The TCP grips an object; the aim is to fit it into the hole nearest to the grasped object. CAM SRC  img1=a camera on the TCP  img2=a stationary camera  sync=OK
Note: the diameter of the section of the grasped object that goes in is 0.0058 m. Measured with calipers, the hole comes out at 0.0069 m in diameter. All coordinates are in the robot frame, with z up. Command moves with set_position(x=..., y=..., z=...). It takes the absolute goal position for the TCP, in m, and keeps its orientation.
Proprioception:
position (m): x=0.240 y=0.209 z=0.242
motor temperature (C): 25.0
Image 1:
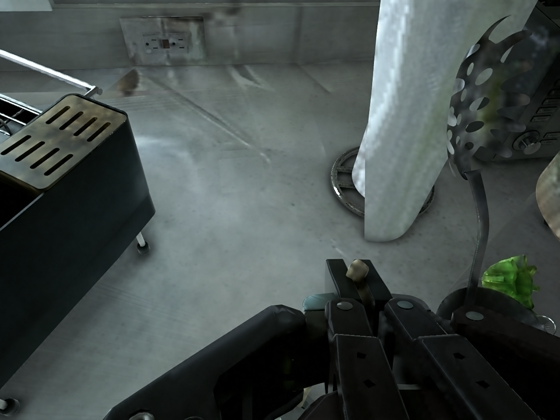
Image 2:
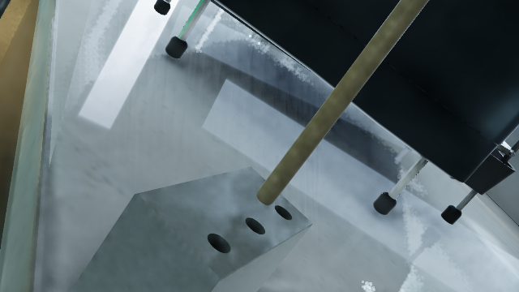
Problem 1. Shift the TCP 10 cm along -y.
set_position(x=0.240, y=0.109, z=0.242)
